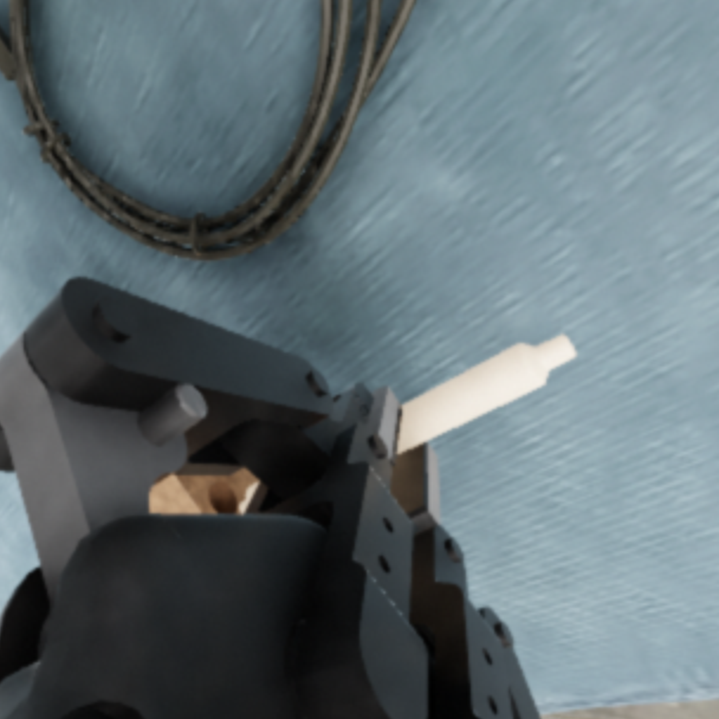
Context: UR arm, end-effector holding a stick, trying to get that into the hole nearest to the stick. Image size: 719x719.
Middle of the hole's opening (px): (223, 499)
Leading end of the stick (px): (242, 509)
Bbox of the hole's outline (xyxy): [208, 481, 237, 517]
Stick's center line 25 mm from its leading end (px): (302, 479)
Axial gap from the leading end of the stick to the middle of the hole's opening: 2.7 mm
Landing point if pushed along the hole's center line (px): (236, 512)
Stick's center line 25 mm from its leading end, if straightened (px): (300, 480)

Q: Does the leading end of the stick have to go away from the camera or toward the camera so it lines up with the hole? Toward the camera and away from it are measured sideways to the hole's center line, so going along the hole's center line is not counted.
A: Toward

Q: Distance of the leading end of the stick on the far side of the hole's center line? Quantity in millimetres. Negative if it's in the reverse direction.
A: 3.0

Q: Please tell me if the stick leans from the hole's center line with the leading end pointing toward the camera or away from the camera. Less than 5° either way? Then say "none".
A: none
